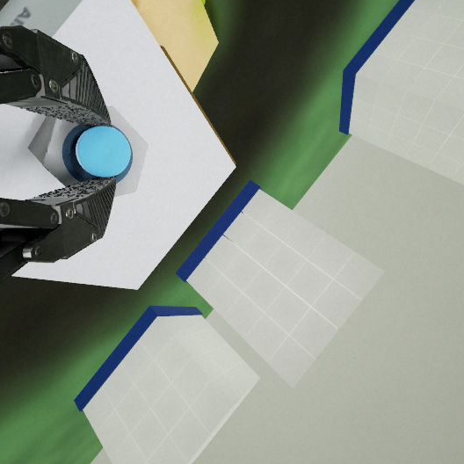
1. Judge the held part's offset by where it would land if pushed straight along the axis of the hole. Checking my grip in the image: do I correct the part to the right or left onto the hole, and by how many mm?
Left, 2 mm
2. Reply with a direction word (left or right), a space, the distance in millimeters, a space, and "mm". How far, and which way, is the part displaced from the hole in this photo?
right 2 mm
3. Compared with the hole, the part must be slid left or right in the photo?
Left
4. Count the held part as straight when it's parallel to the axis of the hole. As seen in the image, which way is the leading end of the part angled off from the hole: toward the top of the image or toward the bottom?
top
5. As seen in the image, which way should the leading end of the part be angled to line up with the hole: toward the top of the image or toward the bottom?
bottom
